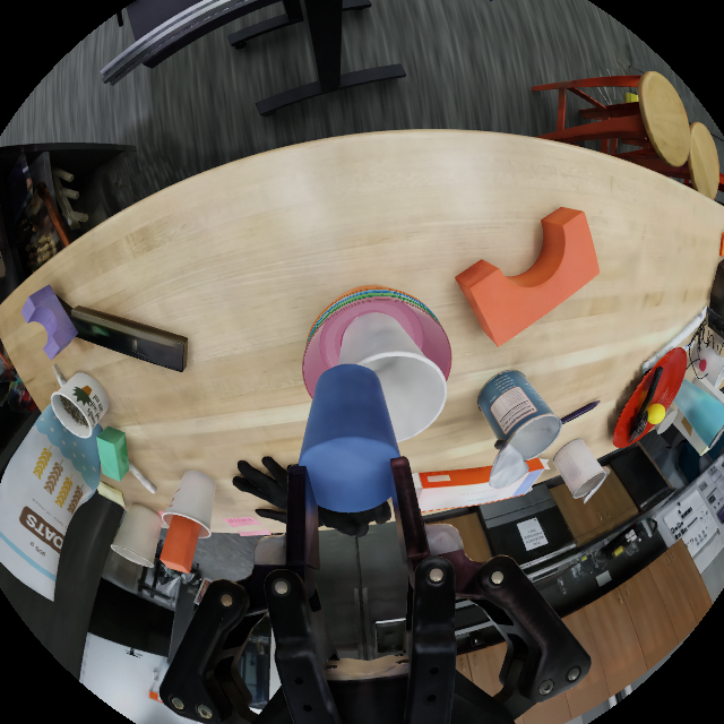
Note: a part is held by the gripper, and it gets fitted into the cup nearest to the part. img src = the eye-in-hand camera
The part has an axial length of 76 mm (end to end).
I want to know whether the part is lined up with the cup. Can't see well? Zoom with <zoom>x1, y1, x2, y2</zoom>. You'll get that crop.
<zoom>180, 220, 480, 520</zoom>
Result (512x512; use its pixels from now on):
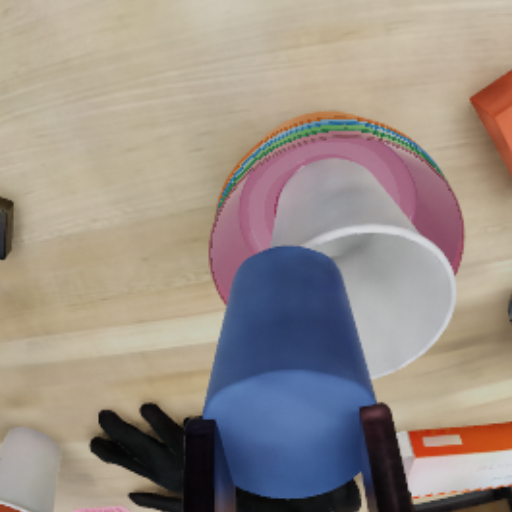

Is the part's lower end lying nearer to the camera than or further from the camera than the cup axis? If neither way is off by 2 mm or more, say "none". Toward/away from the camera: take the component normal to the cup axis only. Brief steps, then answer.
Leading end at [288, 295], cup at [356, 316]
Gap along the axis ≈ 6.4 mm
Pushed straight in, it lands at [287, 284]
Its miss has a component of 42.9 px nearer to the camera
Scale that way ≈ 2.08 px/mm
Offset = 42.9 / 2.08 = 20.6 mm
Answer: Nearer

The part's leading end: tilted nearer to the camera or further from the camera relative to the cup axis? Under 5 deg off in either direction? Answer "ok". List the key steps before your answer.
Leading end at [288, 295]
50 mm back along its center line: [293, 376]
If it were straight, that would be at [297, 406]
The difference has a component of 27.1 px nearer to the camera
At about 2.44 px/mm, that's 27.1 / 2.44 = 11.1 mm
Its back end leans asin(11.1 / 50) = 13° that way, so its leading end points further from the camera
Answer: Further

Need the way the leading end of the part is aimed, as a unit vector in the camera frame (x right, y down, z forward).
[-0.07, -0.33, 0.94]

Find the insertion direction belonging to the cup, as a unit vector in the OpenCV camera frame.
[-0.08, -0.53, 0.85]

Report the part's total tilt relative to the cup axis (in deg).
13
